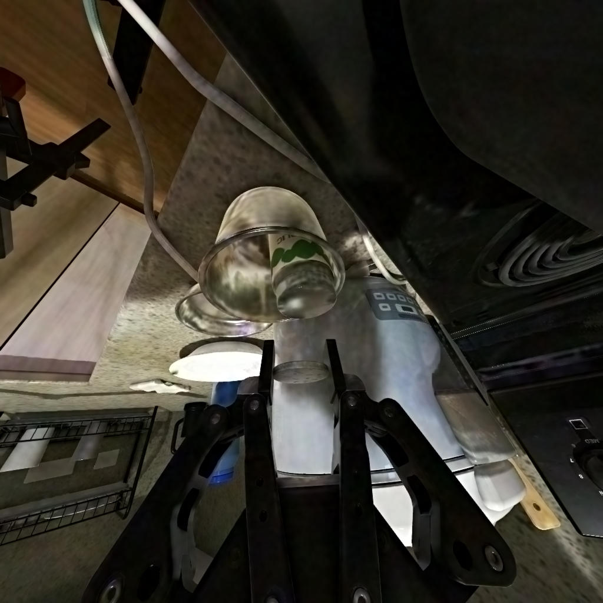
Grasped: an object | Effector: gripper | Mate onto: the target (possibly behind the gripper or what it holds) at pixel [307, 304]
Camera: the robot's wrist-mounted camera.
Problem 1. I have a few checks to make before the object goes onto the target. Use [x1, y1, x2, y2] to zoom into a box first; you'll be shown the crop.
[210, 250, 380, 420]
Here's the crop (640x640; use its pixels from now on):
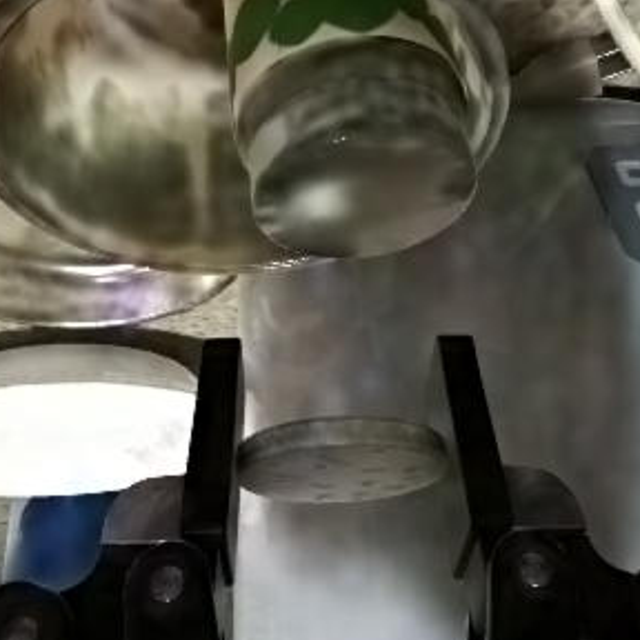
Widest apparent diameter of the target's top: 228 px
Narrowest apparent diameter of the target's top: 123 px
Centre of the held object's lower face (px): (340, 449)

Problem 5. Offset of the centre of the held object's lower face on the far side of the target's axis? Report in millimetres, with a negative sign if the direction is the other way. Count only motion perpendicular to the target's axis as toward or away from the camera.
27.2

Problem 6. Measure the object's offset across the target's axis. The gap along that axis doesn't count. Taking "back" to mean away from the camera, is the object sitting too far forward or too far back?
too far back

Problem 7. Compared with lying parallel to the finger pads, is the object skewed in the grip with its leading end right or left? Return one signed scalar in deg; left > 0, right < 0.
1
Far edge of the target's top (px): (370, 260)
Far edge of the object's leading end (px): (347, 476)
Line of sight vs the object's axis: 74°
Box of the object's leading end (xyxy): [233, 413, 445, 477]
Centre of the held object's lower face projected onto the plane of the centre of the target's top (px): (319, 282)

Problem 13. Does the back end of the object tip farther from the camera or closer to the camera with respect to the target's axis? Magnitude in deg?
Closer, 3°
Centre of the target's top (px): (366, 206)
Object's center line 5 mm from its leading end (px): (341, 477)

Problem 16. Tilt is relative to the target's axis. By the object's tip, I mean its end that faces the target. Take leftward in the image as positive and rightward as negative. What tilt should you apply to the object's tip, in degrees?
4°
